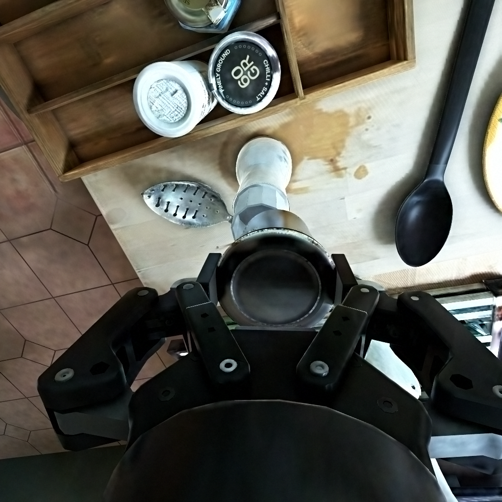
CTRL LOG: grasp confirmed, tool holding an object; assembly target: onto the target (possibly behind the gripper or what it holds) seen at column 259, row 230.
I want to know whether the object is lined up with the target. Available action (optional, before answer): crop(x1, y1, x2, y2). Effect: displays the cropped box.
crop(210, 170, 370, 330)
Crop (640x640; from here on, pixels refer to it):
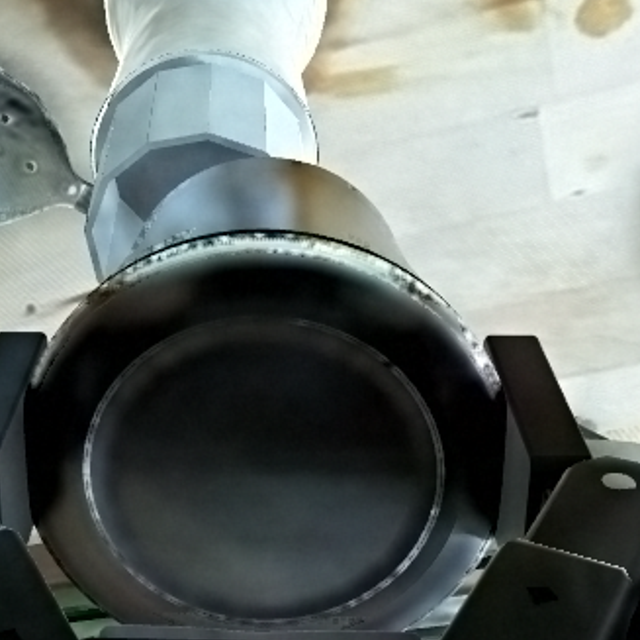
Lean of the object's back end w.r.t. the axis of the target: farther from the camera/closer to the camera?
Closer
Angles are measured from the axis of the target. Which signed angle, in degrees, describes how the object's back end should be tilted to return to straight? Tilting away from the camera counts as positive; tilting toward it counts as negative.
+6°
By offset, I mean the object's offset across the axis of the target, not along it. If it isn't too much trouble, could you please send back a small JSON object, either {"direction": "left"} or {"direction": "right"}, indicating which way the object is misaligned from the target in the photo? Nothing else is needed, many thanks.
{"direction": "right"}
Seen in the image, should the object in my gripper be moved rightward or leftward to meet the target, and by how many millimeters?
Leftward, 11.8 mm
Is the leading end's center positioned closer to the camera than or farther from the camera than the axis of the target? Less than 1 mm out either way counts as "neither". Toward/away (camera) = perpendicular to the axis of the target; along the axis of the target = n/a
Farther
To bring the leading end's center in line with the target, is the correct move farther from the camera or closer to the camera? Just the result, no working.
Closer
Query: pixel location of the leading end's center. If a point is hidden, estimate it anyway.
(264, 288)
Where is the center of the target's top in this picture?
(198, 239)
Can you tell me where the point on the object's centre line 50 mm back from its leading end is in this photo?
(262, 433)
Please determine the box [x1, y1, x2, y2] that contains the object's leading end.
[128, 155, 404, 410]
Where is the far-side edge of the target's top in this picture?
(198, 337)
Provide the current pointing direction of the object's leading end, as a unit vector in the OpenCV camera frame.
[0.08, -0.42, 0.90]
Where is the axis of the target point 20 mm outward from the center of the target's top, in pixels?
(195, 294)
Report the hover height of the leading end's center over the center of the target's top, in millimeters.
14.9 mm
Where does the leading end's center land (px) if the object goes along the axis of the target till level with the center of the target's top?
(263, 248)
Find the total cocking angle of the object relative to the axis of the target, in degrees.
7 degrees
